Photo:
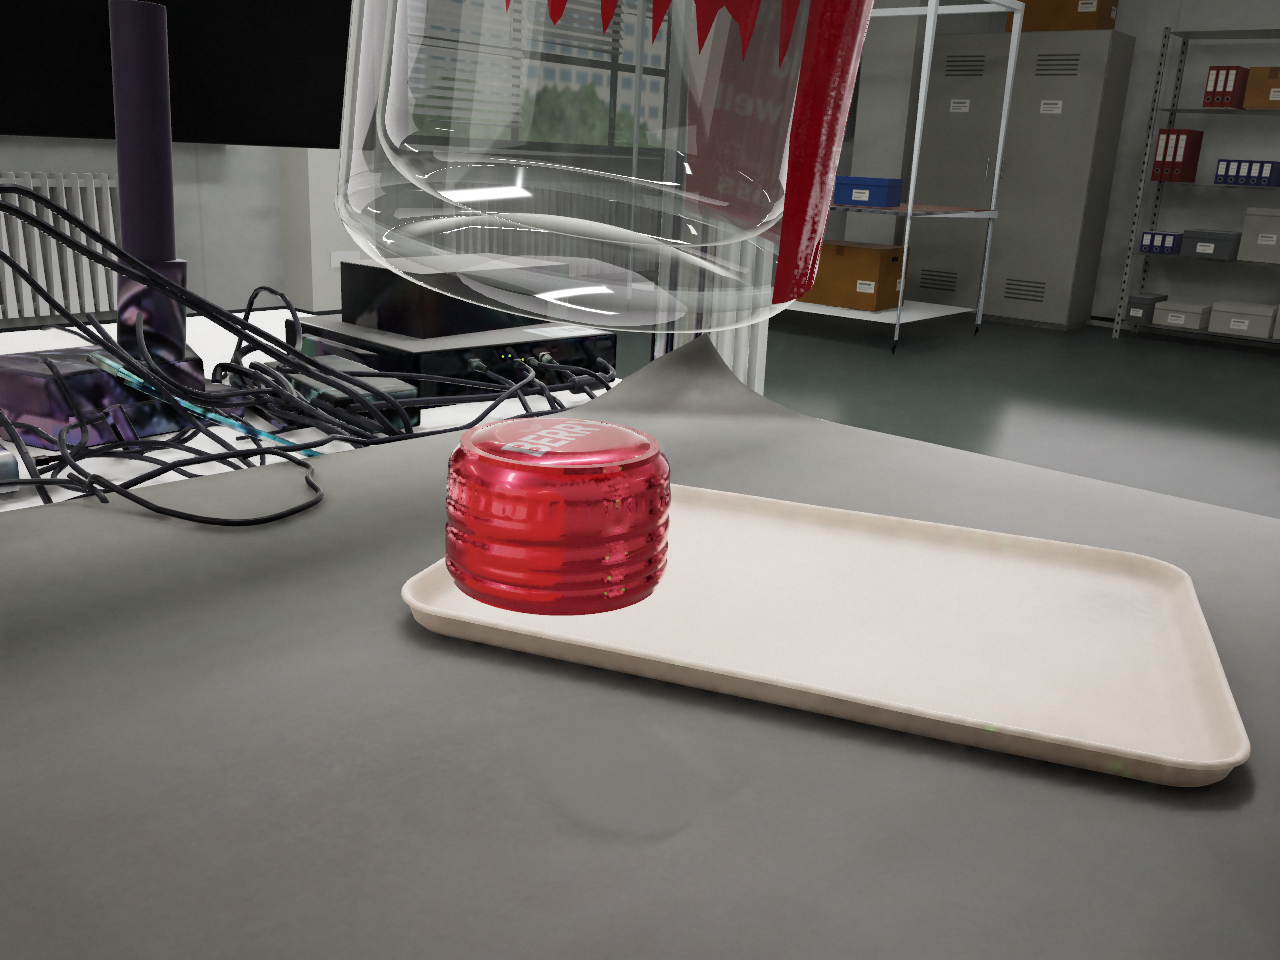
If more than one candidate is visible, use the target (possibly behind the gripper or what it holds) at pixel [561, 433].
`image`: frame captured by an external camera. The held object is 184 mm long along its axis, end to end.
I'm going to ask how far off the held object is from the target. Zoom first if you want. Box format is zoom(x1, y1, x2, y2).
zoom(240, 0, 940, 700)
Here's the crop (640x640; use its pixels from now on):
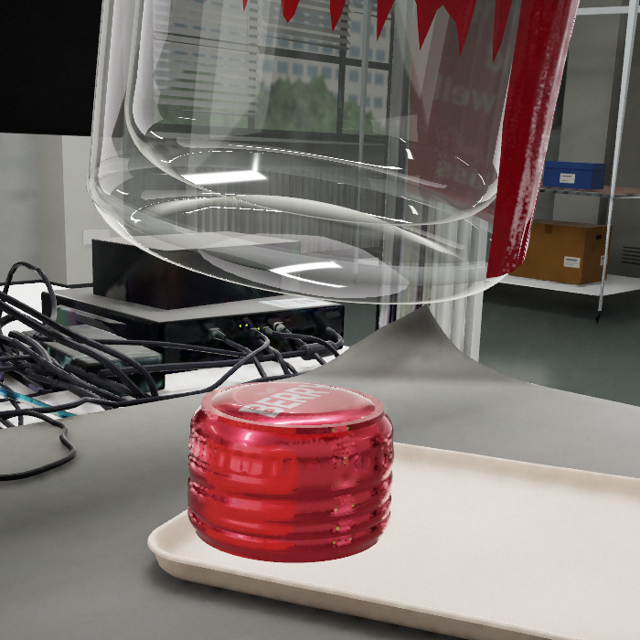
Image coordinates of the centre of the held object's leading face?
[304, 244]
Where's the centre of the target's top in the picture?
[293, 396]
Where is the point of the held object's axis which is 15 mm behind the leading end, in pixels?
[322, 122]
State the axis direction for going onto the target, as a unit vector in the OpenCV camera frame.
[-0.05, 0.96, 0.28]
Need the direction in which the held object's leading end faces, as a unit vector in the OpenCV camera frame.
[-0.17, 0.89, 0.42]
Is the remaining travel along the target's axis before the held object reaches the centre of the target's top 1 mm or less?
no
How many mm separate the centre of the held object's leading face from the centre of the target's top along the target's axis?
21 mm
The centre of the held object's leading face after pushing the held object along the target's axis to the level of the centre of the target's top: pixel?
[299, 406]
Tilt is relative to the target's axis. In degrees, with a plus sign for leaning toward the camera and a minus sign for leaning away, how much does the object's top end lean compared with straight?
+9°
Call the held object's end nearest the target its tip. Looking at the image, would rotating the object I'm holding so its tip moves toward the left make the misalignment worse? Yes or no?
Yes
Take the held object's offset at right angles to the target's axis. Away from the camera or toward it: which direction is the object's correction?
Away from the camera.
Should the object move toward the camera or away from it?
away
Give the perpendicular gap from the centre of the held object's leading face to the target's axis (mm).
5
